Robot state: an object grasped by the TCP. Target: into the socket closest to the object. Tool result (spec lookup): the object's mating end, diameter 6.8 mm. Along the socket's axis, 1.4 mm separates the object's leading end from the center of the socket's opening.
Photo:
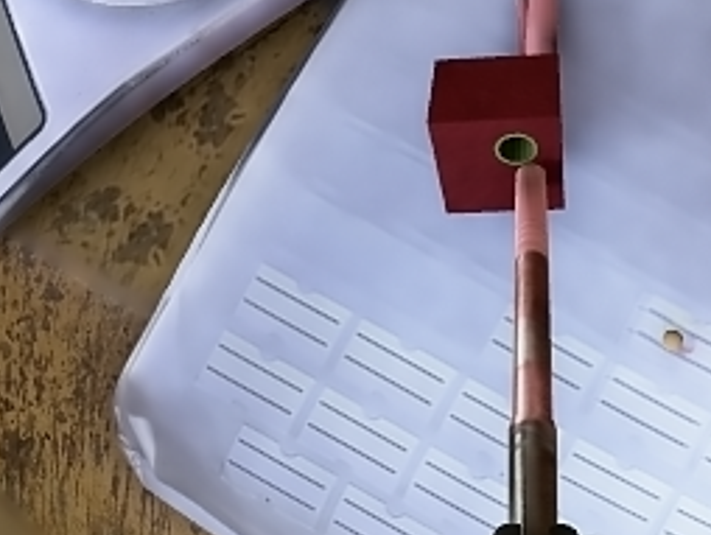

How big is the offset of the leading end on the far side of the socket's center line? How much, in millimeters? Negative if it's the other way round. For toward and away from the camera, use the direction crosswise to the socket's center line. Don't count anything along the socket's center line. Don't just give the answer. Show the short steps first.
Leading end at (531, 172), socket at (516, 149)
Gap along the axis ≈ 1.4 mm
Pushed straight in, it lands at (531, 168)
Its miss has a component of 19.1 px further from the camera
Scale that way ≈ 3.05 px/mm
Offset = 19.1 / 3.05 = 6.3 mm
So: 6.3
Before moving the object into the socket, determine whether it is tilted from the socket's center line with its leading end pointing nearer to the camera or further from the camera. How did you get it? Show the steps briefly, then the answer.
If it were straight, the object would be seen about 46° from end-on
It's seen about 35° from end-on
Its back end leans 46 - 35 = 11° nearer to the camera, so its leading end points further from the camera
So: further
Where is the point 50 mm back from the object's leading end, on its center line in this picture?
(531, 331)
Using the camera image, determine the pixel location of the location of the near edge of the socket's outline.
(516, 136)
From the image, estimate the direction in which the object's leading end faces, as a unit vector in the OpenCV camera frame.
[-0.01, -0.71, 0.70]
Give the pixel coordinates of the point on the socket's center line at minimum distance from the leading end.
(516, 153)
